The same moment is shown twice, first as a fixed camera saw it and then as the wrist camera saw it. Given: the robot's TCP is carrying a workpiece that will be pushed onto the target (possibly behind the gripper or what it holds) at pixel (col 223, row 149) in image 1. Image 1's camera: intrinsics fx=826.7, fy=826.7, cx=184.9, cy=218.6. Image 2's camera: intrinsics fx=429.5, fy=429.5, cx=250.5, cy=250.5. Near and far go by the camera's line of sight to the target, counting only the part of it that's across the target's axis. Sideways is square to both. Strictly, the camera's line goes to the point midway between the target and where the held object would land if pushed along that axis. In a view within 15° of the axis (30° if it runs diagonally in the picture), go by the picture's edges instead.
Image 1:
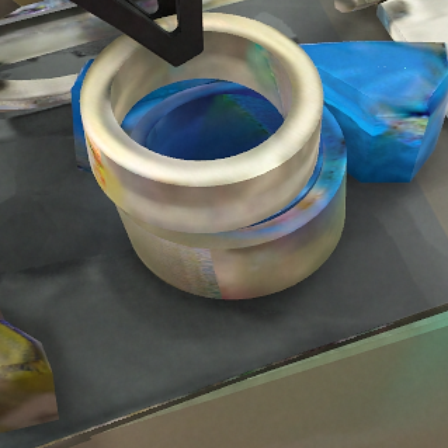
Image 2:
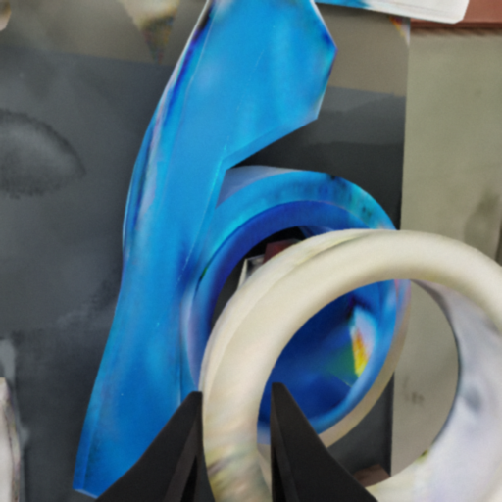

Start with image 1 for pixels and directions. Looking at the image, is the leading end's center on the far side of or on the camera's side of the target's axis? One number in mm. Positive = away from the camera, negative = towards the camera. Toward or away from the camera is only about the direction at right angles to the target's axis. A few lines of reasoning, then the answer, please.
Image 1: leading end at (202, 138), target at (223, 149)
Image 2: leading end at (356, 381), target at (300, 326)
Let g be the gap along the axis, d the offset away from image 1's camera, and s the offset to the right in image 1
s ≈ -8.8 mm
In image 1 it looks 5.2 mm out along the axis: 0.6 g + 0.8 d + 0.02 s = 5.2
In image 2 it looks 23.9 mm out along the axis: 0.53 g - 0.79 d - 0.32 s = 23.9
Solving: g = 23.5 mm, d = -10.9 mm
Answer: -10.9

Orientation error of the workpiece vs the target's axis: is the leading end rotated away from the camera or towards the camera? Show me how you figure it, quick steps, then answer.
Leading end at (202, 138)
20 mm back along its center line: (201, 103)
If it were straight, that would be at (199, 107)
The difference has a component of 4.0 px away from the camera
At about 1.93 px/mm, that's 4.0 / 1.93 = 2.1 mm
Its tail end leans asin(2.1 / 20) = 6° that way, so its leading end points towards the camera
Answer: towards

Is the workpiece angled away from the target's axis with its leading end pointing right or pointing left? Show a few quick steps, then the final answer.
Leading end at (202, 138)
20 mm back along its center line: (201, 103)
If it were straight, that would be at (199, 107)
The difference has a component of 1.6 px right
At about 2.51 px/mm, that's 1.6 / 2.51 = 0.6 mm
Its tail end leans asin(0.6 / 20) = 2° that way, so its leading end points left
Answer: left

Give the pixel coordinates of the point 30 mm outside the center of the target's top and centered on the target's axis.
(221, 106)

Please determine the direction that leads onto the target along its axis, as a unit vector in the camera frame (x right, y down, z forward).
[0.07, 0.54, 0.84]

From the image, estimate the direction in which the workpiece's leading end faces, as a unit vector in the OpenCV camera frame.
[0.04, 0.62, 0.78]

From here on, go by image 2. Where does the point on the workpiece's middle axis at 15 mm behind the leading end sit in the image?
(382, 402)

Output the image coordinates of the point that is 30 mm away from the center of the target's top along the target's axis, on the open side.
(345, 358)

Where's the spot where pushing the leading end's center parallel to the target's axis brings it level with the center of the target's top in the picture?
(320, 354)

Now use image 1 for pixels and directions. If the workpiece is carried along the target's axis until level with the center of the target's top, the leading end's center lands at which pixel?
(205, 171)
